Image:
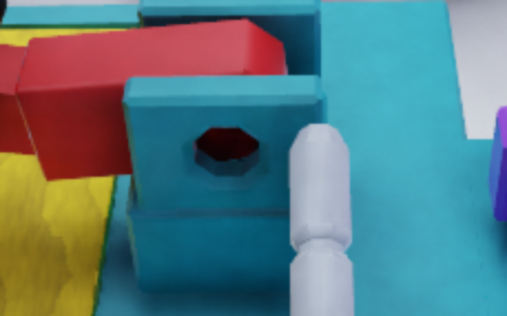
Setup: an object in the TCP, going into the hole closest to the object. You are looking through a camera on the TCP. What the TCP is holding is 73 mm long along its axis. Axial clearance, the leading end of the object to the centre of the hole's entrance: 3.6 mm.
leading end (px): (318, 132)
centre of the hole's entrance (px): (226, 158)
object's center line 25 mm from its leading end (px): (321, 295)
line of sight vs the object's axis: 57 degrees
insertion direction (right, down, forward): [0.01, -0.72, 0.70]
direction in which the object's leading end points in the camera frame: [-0.01, -0.88, 0.48]
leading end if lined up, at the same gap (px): (225, 174)
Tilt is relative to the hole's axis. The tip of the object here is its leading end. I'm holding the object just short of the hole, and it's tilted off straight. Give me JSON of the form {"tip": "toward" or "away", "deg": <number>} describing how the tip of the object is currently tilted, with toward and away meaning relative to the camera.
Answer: {"tip": "toward", "deg": 16}
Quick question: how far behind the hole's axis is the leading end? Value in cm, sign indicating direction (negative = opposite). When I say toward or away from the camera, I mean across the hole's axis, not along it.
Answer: -0.9
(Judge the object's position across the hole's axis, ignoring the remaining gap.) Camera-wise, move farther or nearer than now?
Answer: Farther
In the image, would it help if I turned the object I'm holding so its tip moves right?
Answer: Yes
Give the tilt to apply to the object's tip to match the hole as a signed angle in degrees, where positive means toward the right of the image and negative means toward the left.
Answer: +2°
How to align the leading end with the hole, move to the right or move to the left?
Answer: left
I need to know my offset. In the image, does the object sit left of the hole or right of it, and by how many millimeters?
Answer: Right of it, 13 mm
